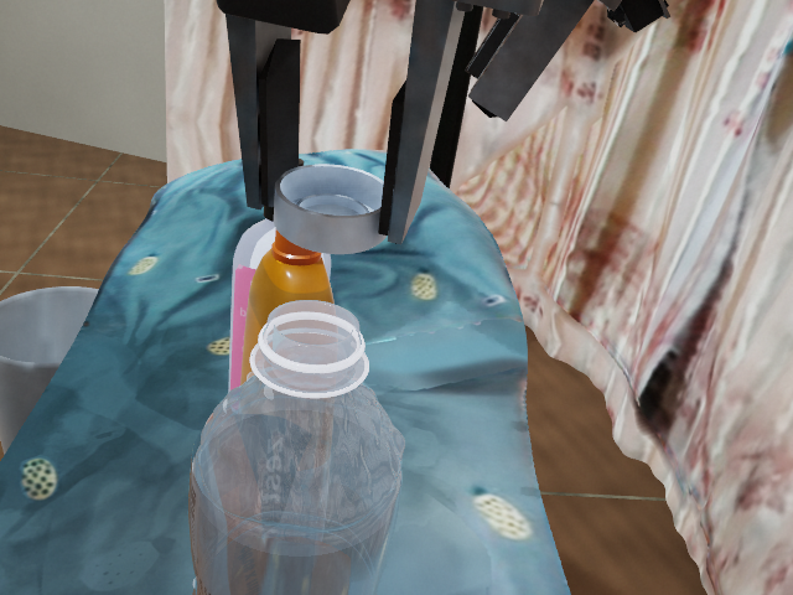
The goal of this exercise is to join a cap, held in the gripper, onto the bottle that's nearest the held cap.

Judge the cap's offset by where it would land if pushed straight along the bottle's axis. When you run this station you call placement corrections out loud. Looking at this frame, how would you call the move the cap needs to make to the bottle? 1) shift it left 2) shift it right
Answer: 1
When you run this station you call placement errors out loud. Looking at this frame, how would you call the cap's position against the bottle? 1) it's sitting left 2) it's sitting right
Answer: 2
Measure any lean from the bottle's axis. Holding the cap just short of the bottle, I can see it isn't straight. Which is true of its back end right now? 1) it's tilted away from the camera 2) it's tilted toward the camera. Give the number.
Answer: 2
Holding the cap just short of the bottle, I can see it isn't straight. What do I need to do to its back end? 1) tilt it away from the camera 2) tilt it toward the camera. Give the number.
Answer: 1
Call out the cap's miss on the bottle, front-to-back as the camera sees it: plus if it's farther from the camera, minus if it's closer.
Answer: -3 mm
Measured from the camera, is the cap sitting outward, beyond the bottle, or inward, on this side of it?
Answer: Inward
